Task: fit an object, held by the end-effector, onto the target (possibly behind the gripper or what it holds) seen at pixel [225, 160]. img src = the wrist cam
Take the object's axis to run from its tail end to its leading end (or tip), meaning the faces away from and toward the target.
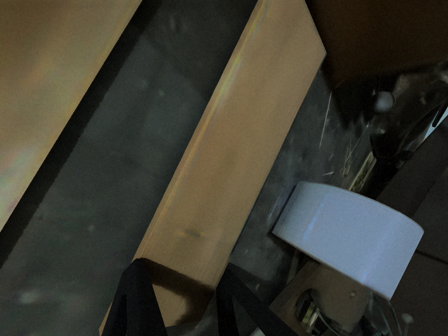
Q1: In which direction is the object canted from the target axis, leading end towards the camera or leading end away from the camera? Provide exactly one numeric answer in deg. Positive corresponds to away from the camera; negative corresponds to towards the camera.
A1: 0.3

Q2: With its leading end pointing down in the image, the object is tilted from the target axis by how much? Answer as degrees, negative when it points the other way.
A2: 1.0

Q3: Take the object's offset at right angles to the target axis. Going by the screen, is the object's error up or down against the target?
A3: The error is down on the screen.

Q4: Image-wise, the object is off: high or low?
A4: Low
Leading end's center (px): (229, 167)
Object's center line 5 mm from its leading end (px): (234, 169)
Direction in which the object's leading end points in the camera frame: [-0.58, -0.27, 0.77]
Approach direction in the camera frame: [-0.58, -0.29, 0.76]
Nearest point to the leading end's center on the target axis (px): (231, 162)
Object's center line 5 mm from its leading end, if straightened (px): (234, 169)
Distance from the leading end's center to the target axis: 3.9 mm
